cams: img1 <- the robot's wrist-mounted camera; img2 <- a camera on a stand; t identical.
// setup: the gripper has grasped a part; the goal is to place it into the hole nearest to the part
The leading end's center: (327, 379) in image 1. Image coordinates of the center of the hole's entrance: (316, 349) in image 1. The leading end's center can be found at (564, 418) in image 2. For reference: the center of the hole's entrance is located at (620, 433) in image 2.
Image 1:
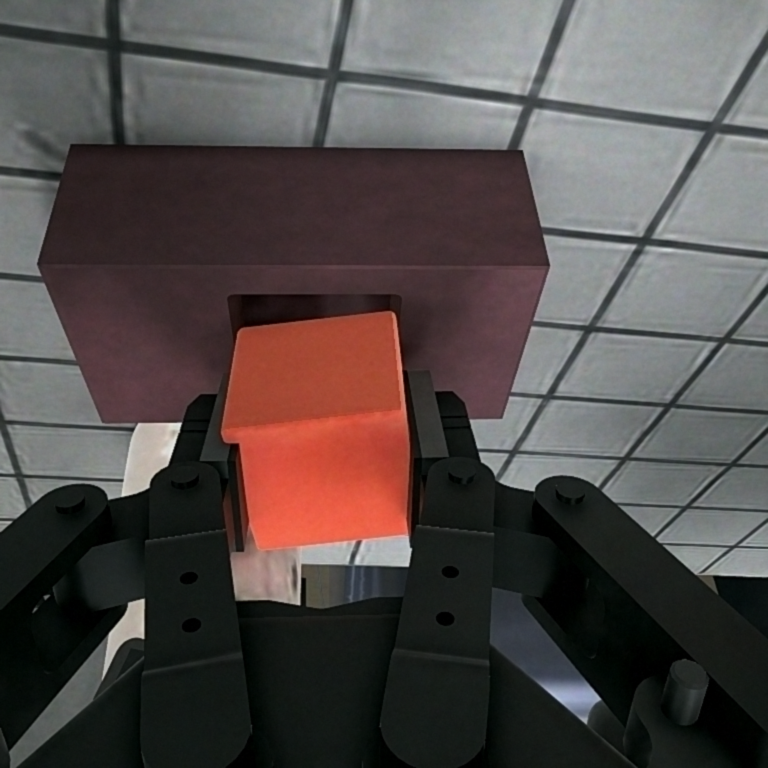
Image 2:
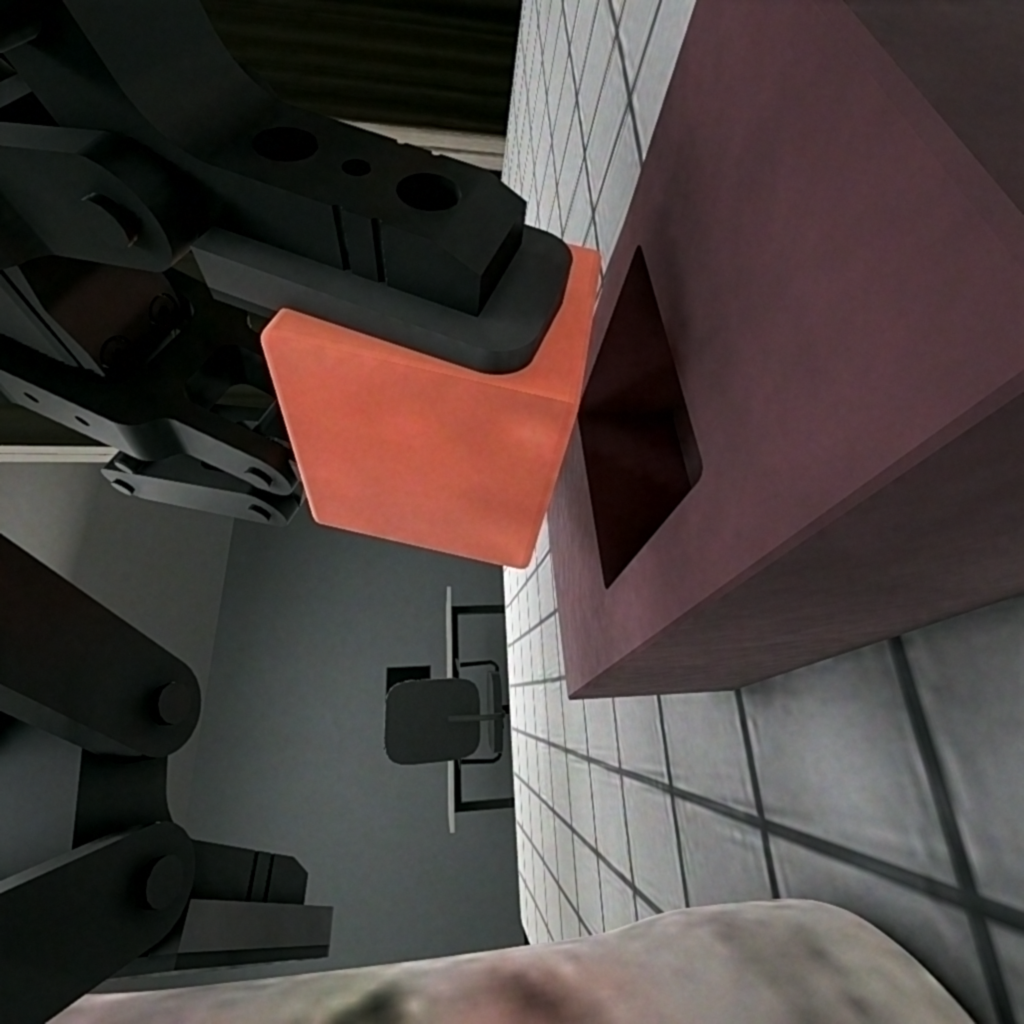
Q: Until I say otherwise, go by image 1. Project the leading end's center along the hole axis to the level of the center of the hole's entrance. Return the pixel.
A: (327, 347)

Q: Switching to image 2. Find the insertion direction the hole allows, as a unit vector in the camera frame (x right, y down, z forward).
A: [0.99, -0.01, 0.14]

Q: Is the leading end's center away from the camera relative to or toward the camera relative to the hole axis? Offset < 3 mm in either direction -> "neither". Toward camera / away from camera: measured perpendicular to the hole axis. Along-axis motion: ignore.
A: neither

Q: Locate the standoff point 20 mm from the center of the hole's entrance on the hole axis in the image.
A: (494, 430)

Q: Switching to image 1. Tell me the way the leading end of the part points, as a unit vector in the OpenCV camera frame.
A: [-0.05, -0.62, 0.78]

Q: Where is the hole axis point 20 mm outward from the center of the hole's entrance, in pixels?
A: (316, 418)

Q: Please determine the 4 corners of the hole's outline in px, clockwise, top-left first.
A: (226, 294), (402, 294), (391, 395), (241, 396)

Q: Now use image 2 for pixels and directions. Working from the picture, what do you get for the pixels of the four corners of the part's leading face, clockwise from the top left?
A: (604, 247), (579, 408), (527, 574), (556, 423)

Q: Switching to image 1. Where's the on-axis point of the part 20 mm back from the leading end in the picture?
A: (326, 437)

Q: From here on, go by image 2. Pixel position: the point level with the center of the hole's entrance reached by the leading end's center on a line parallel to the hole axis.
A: (625, 419)

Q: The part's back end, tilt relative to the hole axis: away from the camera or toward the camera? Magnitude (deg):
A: 10° away

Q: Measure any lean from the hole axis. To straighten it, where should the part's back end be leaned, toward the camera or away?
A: It should be leaned toward the camera.

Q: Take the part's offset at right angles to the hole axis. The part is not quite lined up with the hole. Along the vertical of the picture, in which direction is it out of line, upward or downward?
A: Upward

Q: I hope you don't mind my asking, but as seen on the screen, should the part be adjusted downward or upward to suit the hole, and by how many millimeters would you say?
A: Downward, 2.1 mm

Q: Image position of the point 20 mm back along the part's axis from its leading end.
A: (436, 388)

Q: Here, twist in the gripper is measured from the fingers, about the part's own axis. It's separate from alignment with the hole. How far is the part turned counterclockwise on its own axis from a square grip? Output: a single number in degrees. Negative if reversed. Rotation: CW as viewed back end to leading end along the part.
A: 7

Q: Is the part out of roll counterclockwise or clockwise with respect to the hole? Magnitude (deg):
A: 9° counterclockwise

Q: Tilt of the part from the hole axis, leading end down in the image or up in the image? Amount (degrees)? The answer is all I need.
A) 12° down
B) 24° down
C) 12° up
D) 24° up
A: A

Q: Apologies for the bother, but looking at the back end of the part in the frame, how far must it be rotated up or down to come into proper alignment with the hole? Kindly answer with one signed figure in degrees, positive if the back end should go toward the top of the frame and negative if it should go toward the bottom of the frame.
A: -12°
